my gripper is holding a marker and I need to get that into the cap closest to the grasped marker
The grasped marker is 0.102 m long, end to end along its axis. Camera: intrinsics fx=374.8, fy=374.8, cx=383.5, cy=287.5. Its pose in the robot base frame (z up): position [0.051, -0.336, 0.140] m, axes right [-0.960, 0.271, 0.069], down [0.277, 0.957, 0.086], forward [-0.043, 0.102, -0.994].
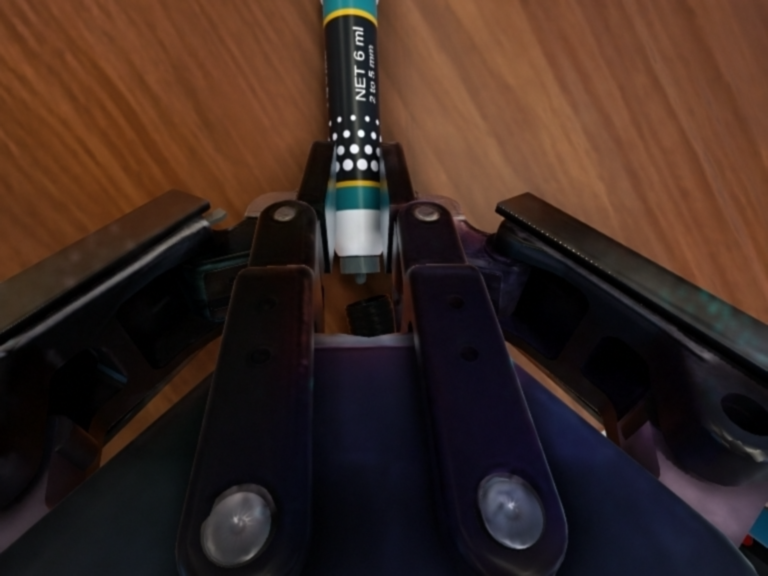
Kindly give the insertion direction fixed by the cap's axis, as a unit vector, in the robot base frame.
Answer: [0.00, 1.00, 0.00]
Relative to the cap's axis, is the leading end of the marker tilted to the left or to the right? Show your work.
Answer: Leading end at (360, 284)
50 mm back along its center line: (354, 126)
If it were straight, that would be at (316, 131)
The difference has a component of 37.7 px to the right
At about 3.17 px/mm, that's 37.7 / 3.17 = 11.9 mm
Its rear end leans asin(11.9 / 50) = 14° that way, so its leading end points to the left
=> left
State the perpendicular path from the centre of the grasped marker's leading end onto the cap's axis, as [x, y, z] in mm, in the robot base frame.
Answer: [-0.2, 0.0, -0.1]
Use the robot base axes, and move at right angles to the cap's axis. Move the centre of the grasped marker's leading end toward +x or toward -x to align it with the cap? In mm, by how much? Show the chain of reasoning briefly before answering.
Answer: Move to the right ≈ 0.2 mm, along [-1.00, 0.00, -0.01]
Move away from the viewer ≈ 0.1 mm, along [0.01, 0.00, -1.00]
x: 0.2 × -1.0 + 0.1 × 0.01 = -0.2 mm
=> -x, 0.2 mm
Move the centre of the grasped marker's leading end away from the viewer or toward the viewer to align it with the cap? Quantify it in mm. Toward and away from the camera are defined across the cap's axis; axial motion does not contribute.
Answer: Unclear from this view: probably between 7.0 mm toward and 5.0 mm away. A closer look or another angle would help.
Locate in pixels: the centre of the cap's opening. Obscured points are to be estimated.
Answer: (366, 301)
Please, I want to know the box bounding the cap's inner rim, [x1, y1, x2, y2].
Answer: [345, 294, 387, 307]
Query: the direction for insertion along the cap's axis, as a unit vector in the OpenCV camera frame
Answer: [0.27, 0.96, 0.10]
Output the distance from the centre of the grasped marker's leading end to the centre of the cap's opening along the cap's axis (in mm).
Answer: 6.0 mm
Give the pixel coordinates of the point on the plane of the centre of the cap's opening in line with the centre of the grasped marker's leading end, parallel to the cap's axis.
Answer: (365, 301)
